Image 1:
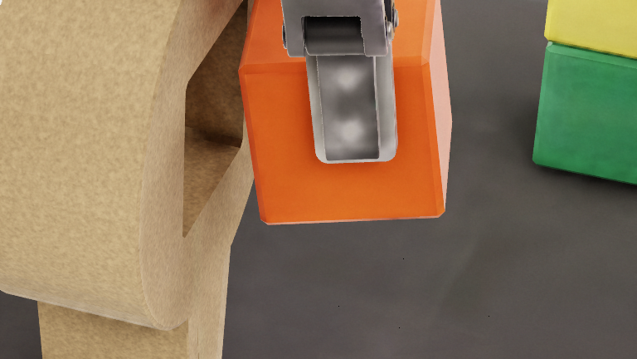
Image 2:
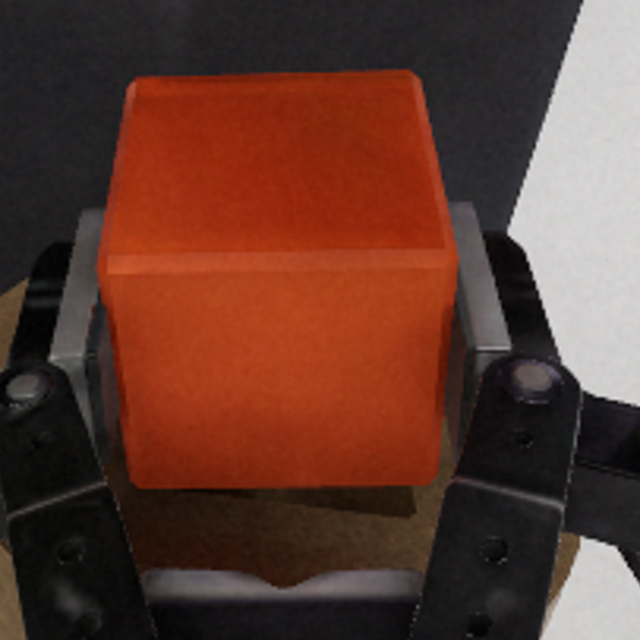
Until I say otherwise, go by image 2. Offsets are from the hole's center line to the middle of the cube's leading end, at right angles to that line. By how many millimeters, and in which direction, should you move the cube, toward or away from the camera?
7.4 mm away from the camera
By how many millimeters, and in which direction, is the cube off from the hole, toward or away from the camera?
7.4 mm toward the camera
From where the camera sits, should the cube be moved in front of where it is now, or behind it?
behind
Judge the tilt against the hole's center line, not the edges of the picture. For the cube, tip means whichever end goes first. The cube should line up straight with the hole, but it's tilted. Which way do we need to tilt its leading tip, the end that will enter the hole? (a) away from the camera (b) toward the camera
b
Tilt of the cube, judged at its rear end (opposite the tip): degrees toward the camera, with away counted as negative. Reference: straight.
12°
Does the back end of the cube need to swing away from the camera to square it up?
Yes
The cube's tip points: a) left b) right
b
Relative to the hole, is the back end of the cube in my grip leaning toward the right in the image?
No
